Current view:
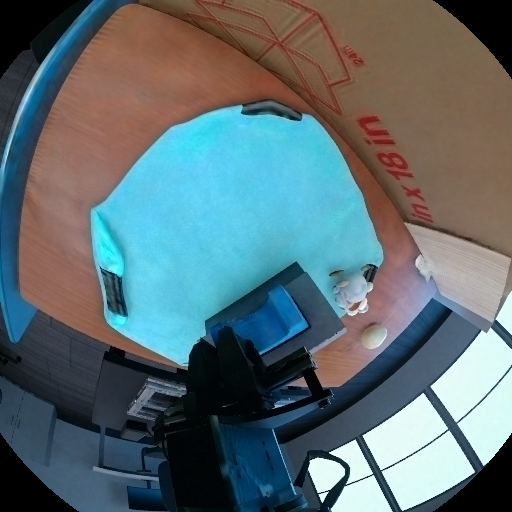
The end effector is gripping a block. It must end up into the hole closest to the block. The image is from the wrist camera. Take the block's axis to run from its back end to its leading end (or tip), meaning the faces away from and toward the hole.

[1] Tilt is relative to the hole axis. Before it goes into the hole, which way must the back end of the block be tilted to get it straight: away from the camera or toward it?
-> The back end must be tilted 7° away from the camera.

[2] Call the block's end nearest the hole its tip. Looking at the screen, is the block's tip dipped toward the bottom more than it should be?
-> No

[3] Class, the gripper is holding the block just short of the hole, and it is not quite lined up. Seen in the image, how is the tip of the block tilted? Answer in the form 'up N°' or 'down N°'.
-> up 3°

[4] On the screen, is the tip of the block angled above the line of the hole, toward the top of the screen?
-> Yes
